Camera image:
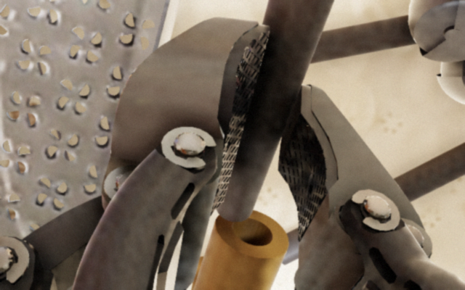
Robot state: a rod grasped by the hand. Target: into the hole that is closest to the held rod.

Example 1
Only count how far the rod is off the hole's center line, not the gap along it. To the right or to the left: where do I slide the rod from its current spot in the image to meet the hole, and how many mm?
To the right, 9.4 mm

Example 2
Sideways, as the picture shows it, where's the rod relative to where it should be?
Too far left

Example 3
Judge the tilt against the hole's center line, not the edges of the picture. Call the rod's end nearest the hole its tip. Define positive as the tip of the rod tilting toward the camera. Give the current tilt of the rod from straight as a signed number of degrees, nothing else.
-22.3

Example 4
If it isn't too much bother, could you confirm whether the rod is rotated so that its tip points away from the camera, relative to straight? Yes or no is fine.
Yes

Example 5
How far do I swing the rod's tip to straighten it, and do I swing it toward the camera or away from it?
22.3°, toward the camera
